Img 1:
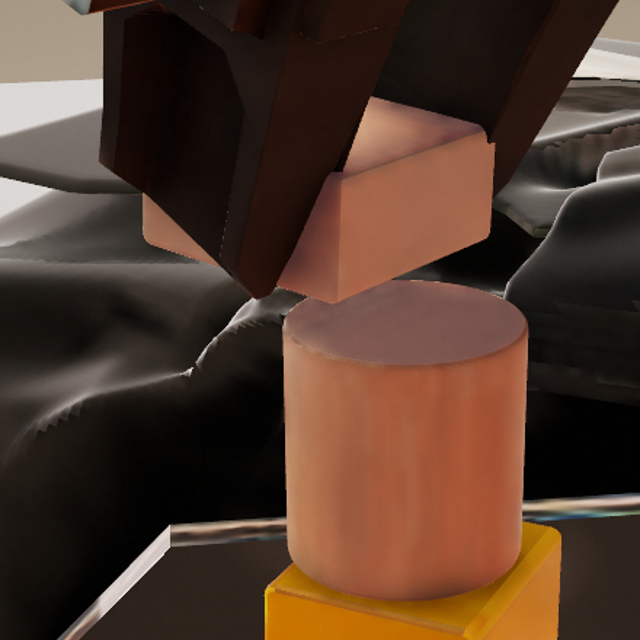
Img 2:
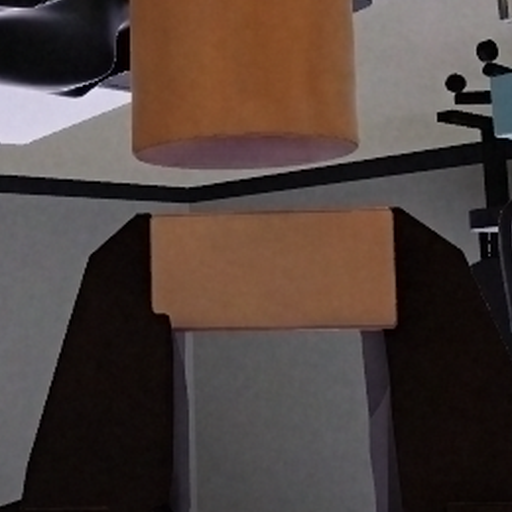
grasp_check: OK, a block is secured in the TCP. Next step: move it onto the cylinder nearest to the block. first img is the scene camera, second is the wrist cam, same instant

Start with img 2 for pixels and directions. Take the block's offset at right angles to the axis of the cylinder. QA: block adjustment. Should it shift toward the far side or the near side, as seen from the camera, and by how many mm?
Near side, 10.8 mm
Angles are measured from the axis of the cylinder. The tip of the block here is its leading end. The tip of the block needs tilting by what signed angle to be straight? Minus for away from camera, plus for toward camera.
+3°
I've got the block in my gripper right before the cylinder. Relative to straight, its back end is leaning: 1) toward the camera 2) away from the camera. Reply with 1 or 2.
1
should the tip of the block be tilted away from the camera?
no
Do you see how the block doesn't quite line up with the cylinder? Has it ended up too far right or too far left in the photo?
It's ended up too far right.
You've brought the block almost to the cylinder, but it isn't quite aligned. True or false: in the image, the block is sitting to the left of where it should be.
False
